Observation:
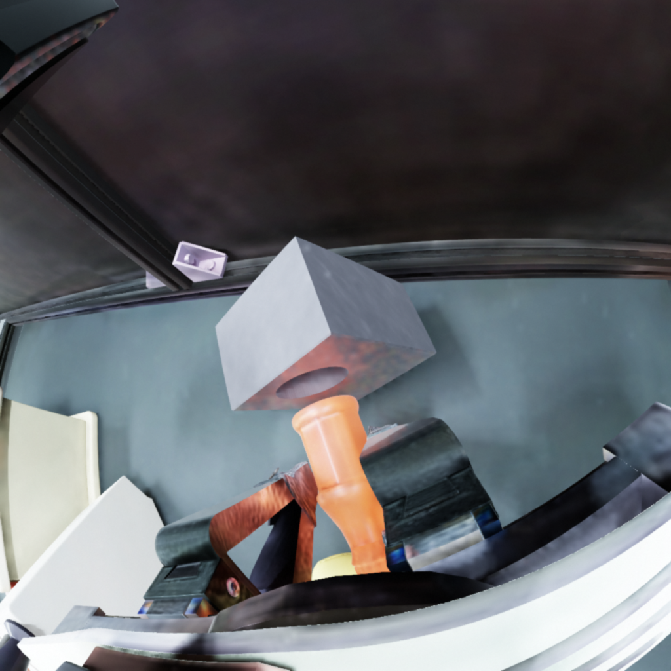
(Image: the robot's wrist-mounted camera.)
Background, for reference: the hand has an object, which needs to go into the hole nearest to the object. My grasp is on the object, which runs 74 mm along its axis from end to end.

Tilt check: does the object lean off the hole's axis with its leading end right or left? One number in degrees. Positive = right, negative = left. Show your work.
Leading end at (323, 409)
50 mm back along its center line: (363, 517)
If it were straight, that would be at (361, 517)
The difference has a component of 2.2 px right
At about 2.46 px/mm, that's 2.2 / 2.46 = 0.9 mm
Its tail end leans asin(0.9 / 50) = 1° that way, so its leading end points left
So: -1

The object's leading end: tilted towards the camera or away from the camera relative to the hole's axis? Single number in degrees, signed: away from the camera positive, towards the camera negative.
3

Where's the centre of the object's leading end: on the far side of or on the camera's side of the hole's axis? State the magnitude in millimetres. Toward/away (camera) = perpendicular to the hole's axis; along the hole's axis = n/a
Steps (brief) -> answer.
Leading end at (323, 409), hole at (312, 384)
Gap along the axis ≈ 9.1 mm
Pushed straight in, it lands at (317, 390)
Its miss has a component of 7.6 px away from the camera
Scale that way ≈ 0.71 px/mm
Offset = 7.6 / 0.71 = 10.7 mm
So: 10.7 mm to the far side

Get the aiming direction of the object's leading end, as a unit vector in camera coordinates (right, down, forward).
[-0.33, -0.82, 0.47]

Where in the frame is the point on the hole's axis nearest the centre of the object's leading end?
(318, 404)

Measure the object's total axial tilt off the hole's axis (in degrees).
3
